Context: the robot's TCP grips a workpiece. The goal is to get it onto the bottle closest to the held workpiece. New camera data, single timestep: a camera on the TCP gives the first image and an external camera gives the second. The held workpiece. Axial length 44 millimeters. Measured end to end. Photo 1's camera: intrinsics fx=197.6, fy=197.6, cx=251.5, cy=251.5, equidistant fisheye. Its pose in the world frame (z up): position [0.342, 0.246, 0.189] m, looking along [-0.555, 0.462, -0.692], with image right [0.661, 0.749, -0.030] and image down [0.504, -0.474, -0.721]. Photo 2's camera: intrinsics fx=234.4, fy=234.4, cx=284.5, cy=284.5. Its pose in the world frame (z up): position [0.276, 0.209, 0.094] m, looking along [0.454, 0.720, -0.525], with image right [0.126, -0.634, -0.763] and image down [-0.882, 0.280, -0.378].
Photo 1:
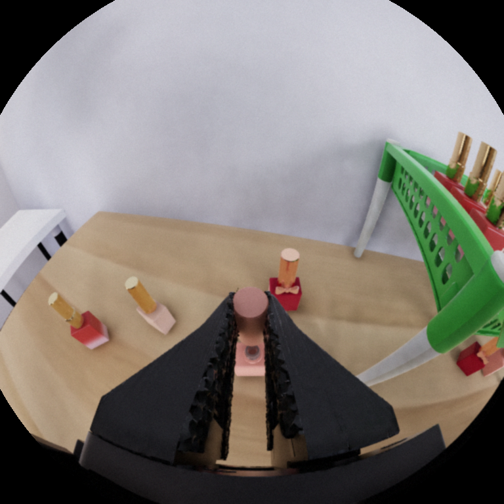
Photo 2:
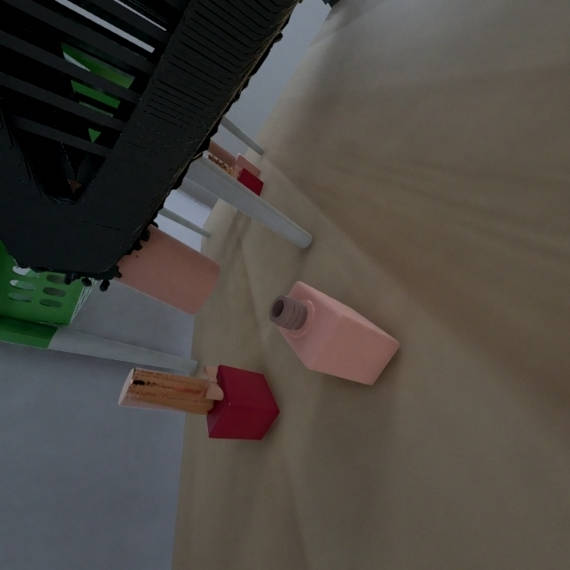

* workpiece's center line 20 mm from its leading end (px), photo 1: [251, 321]
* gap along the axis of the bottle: 25.9 mm
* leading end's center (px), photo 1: [251, 332]
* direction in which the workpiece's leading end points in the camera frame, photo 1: [0.01, 0.65, 0.76]
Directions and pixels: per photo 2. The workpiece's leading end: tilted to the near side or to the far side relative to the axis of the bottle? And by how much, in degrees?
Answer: 0.9° to the far side
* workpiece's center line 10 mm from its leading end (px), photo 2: [170, 271]
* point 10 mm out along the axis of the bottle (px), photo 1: [251, 345]
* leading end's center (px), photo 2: [203, 288]
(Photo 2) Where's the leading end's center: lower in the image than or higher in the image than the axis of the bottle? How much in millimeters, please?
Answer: 2.9 mm lower
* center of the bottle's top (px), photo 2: [277, 308]
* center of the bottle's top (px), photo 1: [252, 350]
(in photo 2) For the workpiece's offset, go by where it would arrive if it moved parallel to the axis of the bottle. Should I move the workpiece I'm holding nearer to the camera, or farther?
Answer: I should move it nearer.
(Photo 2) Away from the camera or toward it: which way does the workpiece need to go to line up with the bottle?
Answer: toward
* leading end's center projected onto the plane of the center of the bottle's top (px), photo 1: [252, 346]
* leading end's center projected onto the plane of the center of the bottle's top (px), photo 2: [272, 315]
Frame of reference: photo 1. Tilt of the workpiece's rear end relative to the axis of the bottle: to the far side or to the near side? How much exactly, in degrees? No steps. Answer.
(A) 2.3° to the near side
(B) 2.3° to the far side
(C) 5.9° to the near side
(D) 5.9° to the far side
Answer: C
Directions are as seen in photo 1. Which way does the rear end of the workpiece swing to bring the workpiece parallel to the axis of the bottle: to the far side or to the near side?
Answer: far side
